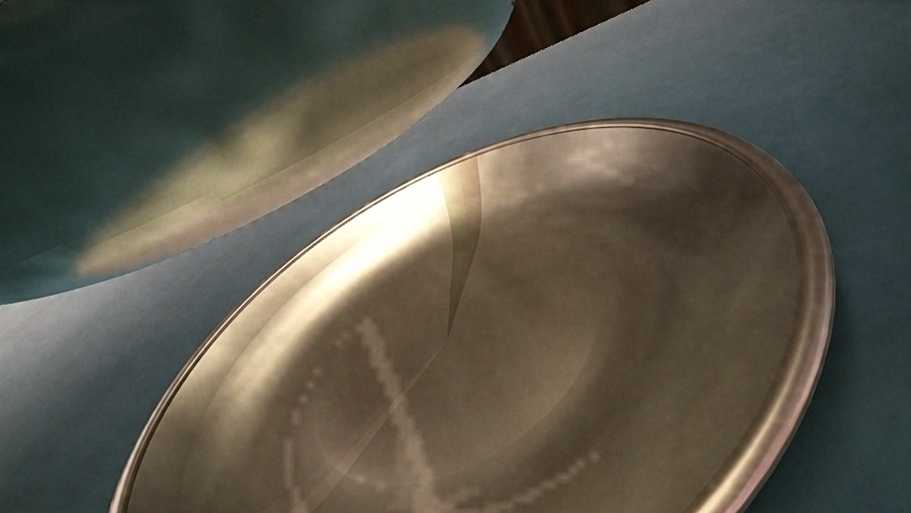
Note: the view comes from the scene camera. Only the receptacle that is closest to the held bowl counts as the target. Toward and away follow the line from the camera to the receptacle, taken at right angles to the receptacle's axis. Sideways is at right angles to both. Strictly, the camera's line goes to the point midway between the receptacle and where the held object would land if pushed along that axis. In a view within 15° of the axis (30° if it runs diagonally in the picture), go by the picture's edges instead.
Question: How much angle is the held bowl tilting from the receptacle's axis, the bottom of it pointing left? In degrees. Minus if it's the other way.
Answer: 5
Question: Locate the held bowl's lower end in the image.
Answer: (263, 156)
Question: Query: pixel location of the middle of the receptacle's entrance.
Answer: (415, 293)
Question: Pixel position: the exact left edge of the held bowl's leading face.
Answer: (32, 271)
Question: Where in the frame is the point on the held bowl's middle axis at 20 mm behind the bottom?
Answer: (193, 39)
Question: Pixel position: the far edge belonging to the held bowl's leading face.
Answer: (254, 129)
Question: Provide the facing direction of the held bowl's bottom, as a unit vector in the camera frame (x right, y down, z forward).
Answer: [0.37, 0.81, 0.46]
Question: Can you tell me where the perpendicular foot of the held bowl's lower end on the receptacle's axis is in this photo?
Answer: (310, 131)
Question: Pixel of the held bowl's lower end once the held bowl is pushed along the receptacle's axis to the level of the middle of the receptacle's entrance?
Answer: (374, 310)
